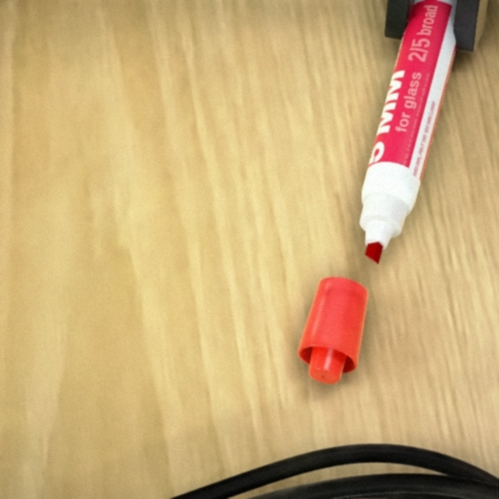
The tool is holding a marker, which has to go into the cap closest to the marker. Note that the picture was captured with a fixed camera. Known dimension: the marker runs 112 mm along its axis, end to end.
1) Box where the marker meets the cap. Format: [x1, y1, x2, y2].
[300, 150, 470, 320]
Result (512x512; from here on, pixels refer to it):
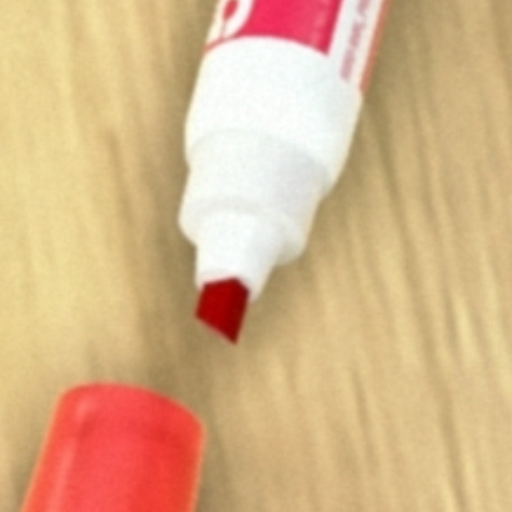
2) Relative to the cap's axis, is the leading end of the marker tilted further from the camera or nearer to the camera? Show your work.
Leading end at (219, 340)
30 mm back along its center line: (285, 90)
If it were straight, that would be at (276, 78)
The difference has a component of 9.4 px further from the camera
At about 4.81 px/mm, that's 9.4 / 4.81 = 2.0 mm
Its rear end leans asin(2.0 / 30) = 4° that way, so its leading end points nearer to the camera
=> nearer
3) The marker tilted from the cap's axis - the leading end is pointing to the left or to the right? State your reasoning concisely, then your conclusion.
Leading end at (219, 340)
30 mm back along its center line: (285, 90)
If it were straight, that would be at (276, 78)
The difference has a component of 11.1 px to the right
At about 9.94 px/mm, that's 11.1 / 9.94 = 1.1 mm
Its rear end leans asin(1.1 / 30) = 2° that way, so its leading end points to the left
=> left
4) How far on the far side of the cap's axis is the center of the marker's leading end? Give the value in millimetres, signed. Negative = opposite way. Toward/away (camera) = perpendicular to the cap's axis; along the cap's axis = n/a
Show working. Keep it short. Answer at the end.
Leading end at (219, 340), cap at (131, 418)
Gap along the axis ≈ 6.4 mm
Pushed straight in, it lands at (206, 399)
Its miss has a component of 35.3 px nearer to the camera
Scale that way ≈ 4.23 px/mm
Offset = 35.3 / 4.23 = 8.3 mm
=> -8.3
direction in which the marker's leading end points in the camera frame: [-0.26, 0.84, -0.48]
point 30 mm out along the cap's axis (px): (190, 157)
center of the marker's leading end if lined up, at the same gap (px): (144, 361)
